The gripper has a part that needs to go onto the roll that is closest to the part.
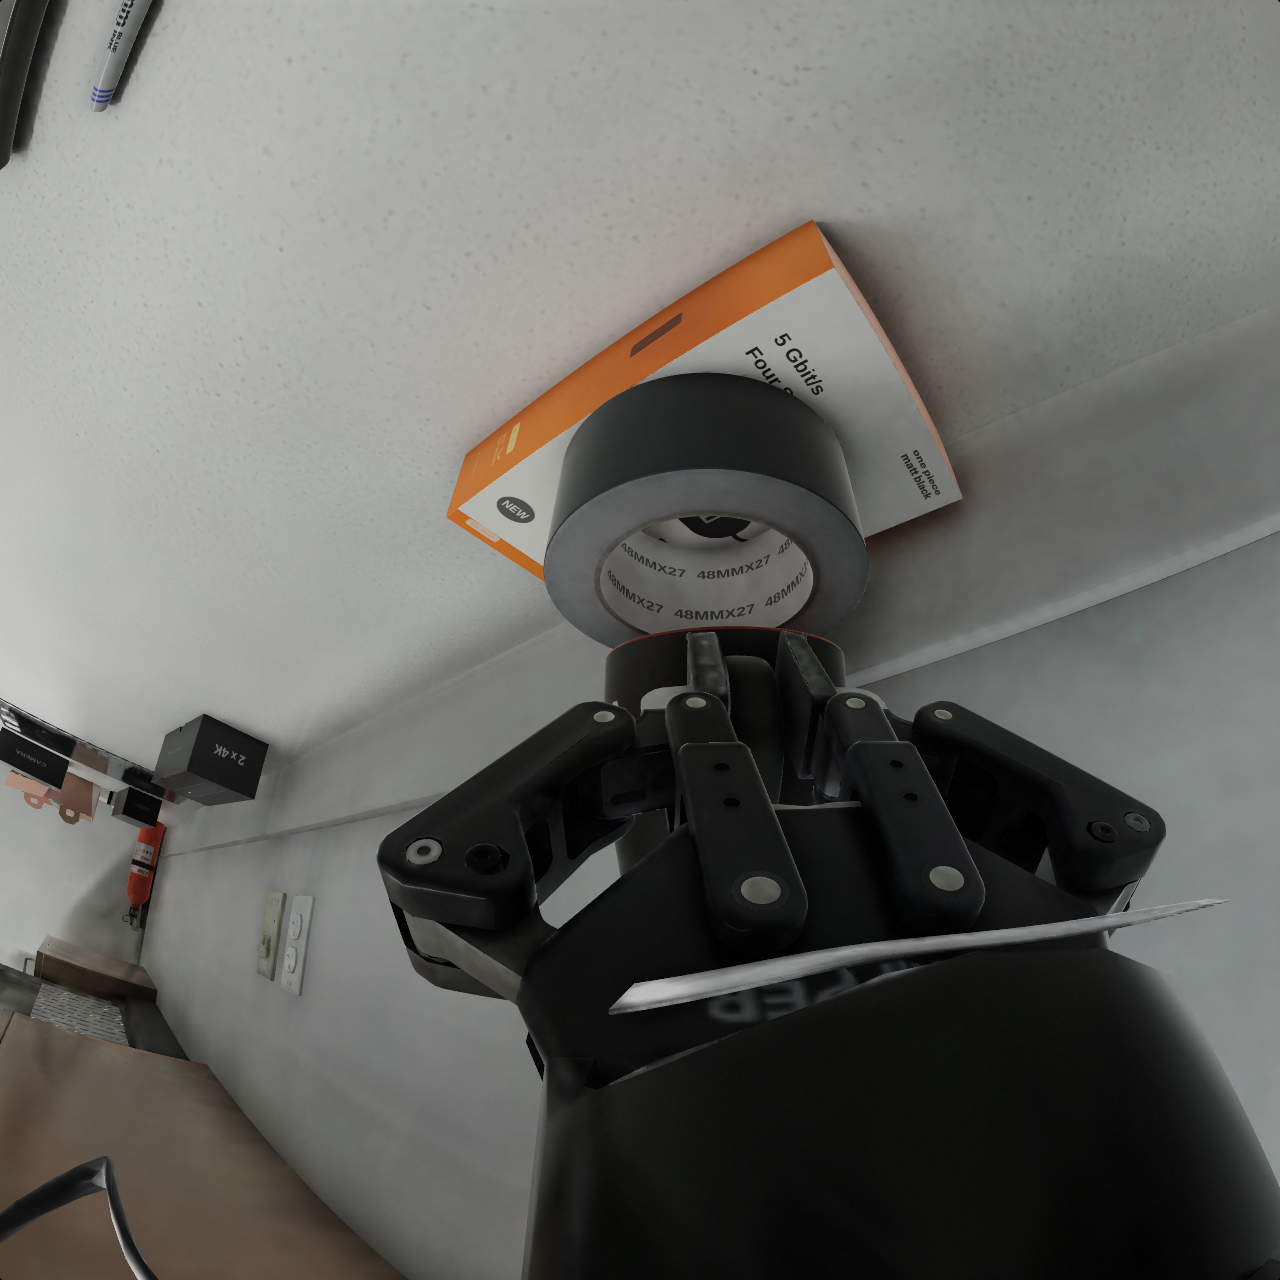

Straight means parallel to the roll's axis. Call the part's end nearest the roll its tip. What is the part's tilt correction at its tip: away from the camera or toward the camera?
The tip needs 14.4° away from the camera.

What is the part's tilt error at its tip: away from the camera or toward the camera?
The tip is off by 14.4° toward the camera.

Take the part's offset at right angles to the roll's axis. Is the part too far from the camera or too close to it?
Too far from the camera, by 20 mm.

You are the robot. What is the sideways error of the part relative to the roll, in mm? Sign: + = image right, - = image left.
+6 mm

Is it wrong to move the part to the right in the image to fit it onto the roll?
Yes

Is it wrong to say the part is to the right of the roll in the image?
No
